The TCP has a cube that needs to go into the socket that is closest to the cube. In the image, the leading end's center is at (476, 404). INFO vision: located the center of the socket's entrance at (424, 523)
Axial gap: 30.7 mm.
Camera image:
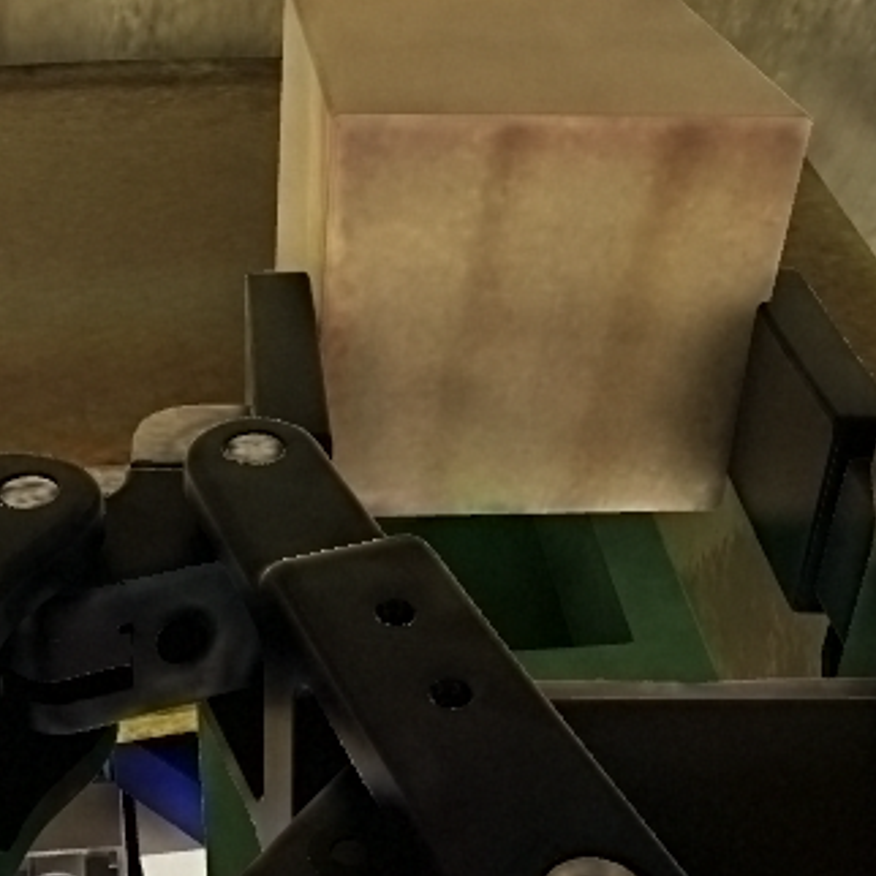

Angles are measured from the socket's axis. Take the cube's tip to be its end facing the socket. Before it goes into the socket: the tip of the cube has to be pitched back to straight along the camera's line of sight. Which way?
Away from the lens
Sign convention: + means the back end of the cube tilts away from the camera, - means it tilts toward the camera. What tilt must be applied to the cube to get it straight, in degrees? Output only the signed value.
-9
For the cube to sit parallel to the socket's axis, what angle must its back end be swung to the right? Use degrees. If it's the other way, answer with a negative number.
-1
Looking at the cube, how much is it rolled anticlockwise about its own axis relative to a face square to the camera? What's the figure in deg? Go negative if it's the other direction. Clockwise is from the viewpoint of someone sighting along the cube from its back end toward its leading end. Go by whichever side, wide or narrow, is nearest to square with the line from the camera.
+14
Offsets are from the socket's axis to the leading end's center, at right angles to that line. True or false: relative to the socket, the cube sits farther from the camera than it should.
False
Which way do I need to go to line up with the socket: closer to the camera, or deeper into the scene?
Deeper into the scene.
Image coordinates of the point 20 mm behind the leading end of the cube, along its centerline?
(493, 258)
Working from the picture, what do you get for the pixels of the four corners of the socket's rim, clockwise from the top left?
(245, 420), (549, 404), (634, 643), (274, 667)
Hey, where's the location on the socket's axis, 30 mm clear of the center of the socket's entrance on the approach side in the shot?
(439, 356)
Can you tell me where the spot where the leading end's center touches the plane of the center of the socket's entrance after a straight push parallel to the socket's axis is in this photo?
(456, 578)
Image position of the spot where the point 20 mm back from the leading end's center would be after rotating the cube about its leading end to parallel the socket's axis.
(490, 270)
